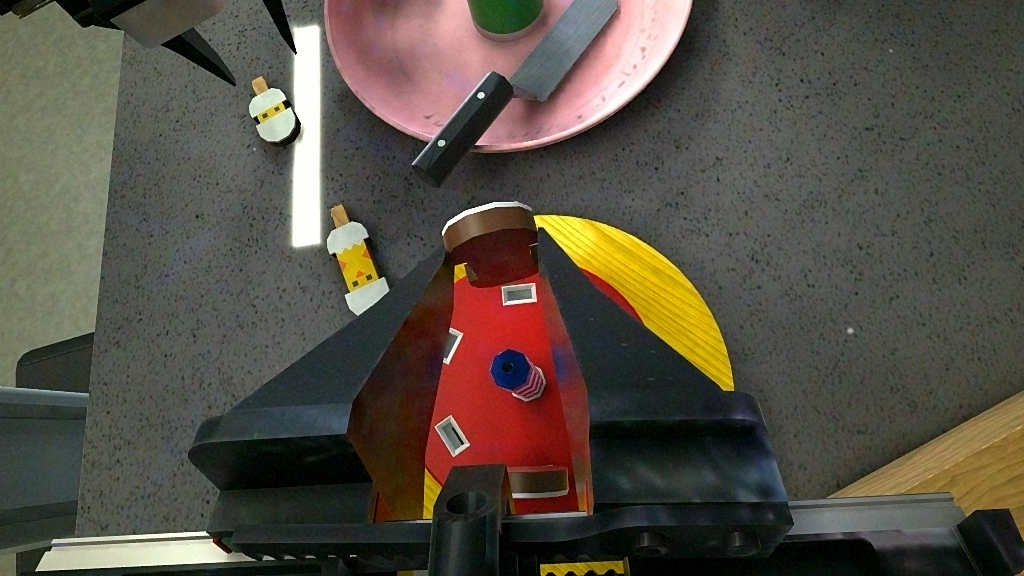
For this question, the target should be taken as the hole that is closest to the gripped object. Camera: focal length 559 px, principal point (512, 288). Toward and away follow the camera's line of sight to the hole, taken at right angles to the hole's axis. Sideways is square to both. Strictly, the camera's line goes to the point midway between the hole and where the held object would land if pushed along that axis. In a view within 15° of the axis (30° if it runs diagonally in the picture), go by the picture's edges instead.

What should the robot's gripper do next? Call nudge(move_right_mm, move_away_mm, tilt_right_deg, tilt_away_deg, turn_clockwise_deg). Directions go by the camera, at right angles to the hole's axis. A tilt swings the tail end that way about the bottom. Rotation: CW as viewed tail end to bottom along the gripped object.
nudge(0.0, -0.4, 0, 2, 9)

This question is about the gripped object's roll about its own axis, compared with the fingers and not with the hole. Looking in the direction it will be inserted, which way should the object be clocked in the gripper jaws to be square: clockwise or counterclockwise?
Clockwise

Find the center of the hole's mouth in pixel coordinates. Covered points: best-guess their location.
(519, 294)

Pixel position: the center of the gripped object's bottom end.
(513, 282)

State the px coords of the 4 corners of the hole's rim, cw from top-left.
(504, 288), (532, 285), (534, 299), (505, 302)

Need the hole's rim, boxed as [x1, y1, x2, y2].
[504, 285, 534, 302]

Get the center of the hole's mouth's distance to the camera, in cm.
23.0 cm

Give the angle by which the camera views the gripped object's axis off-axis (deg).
15

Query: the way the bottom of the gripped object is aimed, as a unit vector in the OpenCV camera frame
[0.11, 0.22, 0.97]

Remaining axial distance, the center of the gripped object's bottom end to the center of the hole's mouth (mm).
17.6 mm

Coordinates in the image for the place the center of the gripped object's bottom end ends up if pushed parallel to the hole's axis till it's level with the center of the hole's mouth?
(518, 293)
